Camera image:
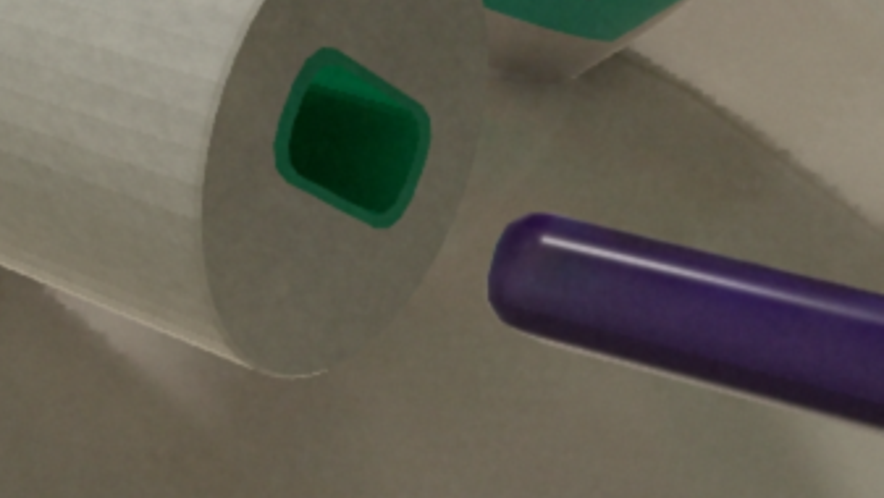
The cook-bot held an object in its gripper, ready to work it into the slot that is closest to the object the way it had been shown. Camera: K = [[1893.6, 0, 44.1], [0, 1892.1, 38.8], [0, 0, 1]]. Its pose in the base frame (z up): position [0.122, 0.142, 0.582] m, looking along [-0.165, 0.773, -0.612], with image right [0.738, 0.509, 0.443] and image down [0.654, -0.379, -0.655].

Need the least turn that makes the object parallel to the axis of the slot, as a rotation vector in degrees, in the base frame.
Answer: [8, -5, -12]

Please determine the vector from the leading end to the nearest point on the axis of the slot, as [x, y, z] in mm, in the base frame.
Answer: [-0.2, 9.0, 3.7]

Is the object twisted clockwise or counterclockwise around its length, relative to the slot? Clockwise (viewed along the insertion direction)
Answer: Counterclockwise

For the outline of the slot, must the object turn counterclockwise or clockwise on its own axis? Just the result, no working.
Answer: Clockwise

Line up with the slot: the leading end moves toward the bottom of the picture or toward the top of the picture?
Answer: Up

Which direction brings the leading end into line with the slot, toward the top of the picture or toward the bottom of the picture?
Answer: Up

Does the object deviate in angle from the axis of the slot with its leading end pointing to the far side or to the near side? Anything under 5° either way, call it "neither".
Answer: Near side

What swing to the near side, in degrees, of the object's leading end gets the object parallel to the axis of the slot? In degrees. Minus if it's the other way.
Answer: -15

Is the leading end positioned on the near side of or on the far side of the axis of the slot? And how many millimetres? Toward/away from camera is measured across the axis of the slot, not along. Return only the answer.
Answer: Near side, 6.1 mm

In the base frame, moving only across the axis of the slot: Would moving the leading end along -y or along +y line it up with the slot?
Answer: +y

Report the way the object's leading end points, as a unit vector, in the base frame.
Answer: [-0.85, -0.03, -0.53]

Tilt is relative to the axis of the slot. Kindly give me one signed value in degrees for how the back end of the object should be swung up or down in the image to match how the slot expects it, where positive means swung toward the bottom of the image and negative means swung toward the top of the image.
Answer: +4°

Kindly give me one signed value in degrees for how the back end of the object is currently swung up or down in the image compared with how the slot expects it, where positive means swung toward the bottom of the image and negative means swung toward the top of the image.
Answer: -4°

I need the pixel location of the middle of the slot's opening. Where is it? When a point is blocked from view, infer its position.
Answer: [356, 141]

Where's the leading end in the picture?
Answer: [504, 269]

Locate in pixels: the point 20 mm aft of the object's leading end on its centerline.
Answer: [726, 326]

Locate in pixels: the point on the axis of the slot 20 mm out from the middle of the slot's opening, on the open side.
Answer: [527, 193]

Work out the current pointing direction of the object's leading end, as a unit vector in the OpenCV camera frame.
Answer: [-0.87, -0.20, 0.44]

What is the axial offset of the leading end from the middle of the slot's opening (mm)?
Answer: 23.1 mm

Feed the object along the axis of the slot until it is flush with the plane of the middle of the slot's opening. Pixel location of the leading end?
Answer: [304, 202]
